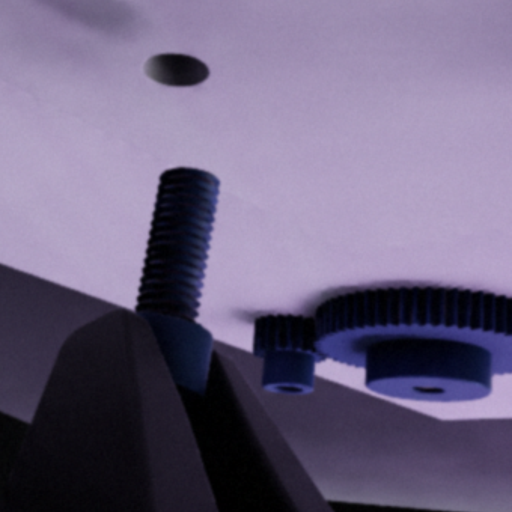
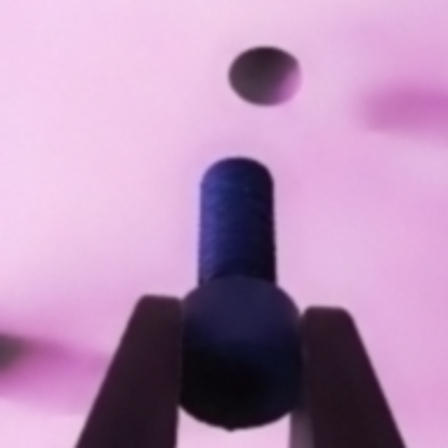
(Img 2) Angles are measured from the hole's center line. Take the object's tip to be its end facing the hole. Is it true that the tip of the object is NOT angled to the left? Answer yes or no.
no
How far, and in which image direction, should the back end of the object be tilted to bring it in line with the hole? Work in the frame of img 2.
4° to the left
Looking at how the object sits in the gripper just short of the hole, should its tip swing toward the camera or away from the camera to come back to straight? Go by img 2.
Its tip should swing 2° toward the camera.
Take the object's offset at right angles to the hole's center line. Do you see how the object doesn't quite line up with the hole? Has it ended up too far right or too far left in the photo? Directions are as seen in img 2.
It's ended up too far left.
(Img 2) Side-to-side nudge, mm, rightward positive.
2 mm
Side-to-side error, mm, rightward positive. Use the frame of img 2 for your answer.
-2 mm
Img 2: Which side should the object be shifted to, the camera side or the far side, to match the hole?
The camera side, 2 mm.
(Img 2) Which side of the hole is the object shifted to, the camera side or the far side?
The far side, 2 mm.
